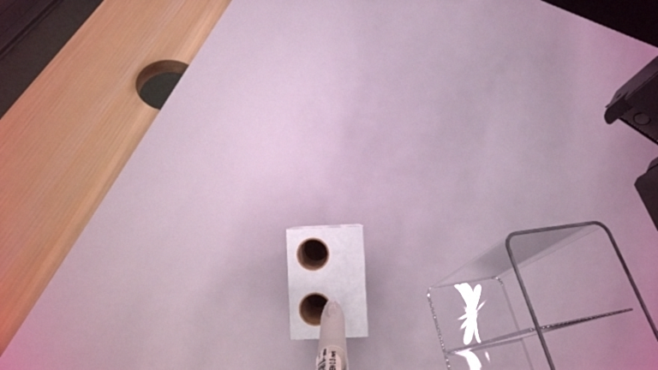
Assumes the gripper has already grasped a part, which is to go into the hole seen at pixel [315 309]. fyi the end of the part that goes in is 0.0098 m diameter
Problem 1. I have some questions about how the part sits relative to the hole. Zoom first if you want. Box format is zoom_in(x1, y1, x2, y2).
zoom_in(290, 250, 390, 350)
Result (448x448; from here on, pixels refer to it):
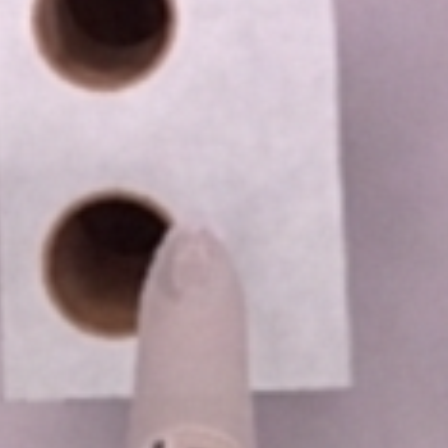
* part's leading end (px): (194, 224)
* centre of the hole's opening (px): (115, 264)
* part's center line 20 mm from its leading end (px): (193, 301)
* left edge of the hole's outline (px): (48, 263)
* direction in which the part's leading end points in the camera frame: [0.01, -0.11, 0.99]
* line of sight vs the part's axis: 20°
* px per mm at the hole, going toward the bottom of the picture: 9.6
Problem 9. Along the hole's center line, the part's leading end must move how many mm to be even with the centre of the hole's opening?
Can't tell exactly from nearly end-on: roughly 0 to 23 mm. A side view would settle it.
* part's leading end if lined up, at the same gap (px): (111, 277)
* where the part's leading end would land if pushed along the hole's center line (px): (195, 212)
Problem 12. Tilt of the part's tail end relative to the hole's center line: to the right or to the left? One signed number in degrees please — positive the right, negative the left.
0
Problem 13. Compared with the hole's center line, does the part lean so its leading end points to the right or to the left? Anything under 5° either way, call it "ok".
ok
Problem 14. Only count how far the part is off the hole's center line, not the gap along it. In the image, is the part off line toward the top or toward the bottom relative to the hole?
Toward the top
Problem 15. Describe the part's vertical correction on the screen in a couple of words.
Move it down
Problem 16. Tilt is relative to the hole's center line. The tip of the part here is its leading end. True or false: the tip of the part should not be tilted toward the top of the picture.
True
